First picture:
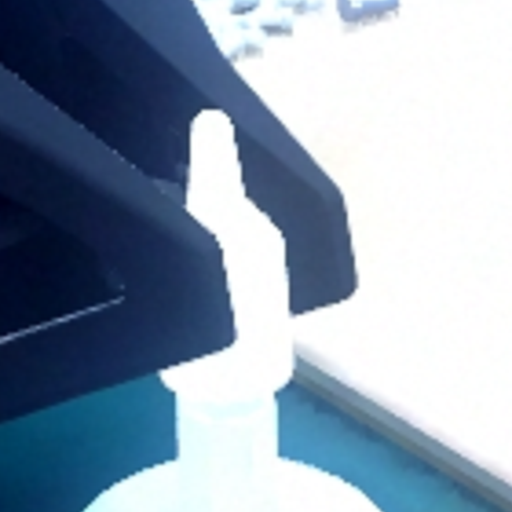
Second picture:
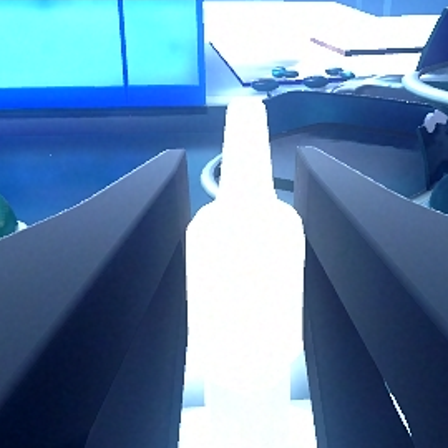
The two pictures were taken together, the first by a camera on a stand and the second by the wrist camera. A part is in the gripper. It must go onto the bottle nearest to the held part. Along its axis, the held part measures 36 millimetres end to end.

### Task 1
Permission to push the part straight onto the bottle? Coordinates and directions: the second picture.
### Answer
No. Tilt the part's top 2.1° to the far side, pivoting on its leading end. Then slide it straight on.
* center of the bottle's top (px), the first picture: [226, 397]
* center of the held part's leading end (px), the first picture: [226, 368]
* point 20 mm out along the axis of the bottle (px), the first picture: [224, 264]
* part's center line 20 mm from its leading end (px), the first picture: [222, 230]
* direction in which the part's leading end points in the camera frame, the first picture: [0.02, 0.89, 0.45]
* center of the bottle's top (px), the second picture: [246, 365]
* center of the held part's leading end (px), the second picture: [246, 339]
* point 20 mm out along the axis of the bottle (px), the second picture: [245, 244]
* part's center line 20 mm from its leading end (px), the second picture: [242, 216]
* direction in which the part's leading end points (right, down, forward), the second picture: [0.01, 0.92, 0.40]
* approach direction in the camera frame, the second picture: [-0.01, 0.93, 0.37]
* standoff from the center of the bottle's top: 4.5 mm
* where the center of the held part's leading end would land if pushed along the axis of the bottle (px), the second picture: [246, 365]
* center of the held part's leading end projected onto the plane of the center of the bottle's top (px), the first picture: [226, 397]
